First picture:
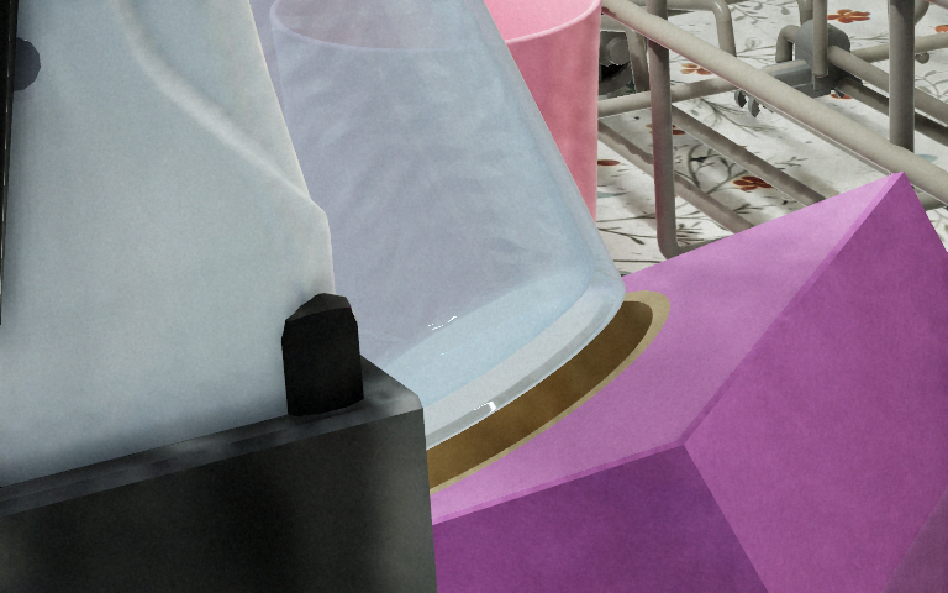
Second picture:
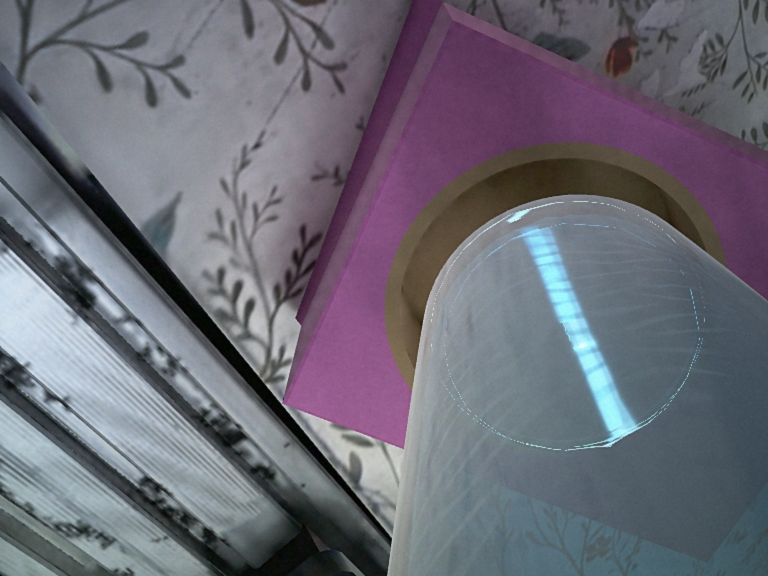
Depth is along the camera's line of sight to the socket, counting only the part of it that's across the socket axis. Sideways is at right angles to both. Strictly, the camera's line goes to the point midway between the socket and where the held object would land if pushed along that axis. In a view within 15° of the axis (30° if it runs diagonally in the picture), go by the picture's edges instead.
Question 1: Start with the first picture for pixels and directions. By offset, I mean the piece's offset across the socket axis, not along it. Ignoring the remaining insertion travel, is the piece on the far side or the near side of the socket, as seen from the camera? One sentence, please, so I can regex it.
It is on the near side.

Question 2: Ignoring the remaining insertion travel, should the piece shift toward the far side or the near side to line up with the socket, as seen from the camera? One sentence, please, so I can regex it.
It should shift toward the far side.

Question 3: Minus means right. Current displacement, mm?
-1 mm
